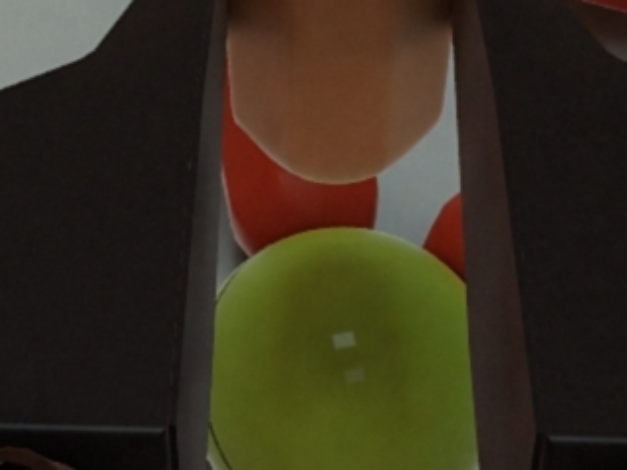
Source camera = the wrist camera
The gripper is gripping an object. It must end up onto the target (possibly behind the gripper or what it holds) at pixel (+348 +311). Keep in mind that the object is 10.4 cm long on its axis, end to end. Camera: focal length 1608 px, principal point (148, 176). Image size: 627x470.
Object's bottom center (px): (331, 268)
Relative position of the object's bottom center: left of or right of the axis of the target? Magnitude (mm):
Left, 2.1 mm
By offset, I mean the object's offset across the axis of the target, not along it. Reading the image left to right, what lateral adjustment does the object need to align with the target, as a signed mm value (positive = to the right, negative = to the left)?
+2.1 mm
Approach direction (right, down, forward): [0.07, 0.53, 0.85]
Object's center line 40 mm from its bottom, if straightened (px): (343, 31)
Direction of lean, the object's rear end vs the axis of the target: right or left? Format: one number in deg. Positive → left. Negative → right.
1
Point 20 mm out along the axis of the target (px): (356, 211)
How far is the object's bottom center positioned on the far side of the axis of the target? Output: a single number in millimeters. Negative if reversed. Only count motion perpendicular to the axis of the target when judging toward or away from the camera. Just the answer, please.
3.5
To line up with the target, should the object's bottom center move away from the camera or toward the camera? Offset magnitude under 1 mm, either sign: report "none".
Toward
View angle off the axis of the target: 27°
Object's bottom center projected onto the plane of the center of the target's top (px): (330, 279)
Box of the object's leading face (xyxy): [188, 149, 476, 400]
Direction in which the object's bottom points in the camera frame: [0.08, 0.53, 0.84]
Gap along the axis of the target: 2.4 mm
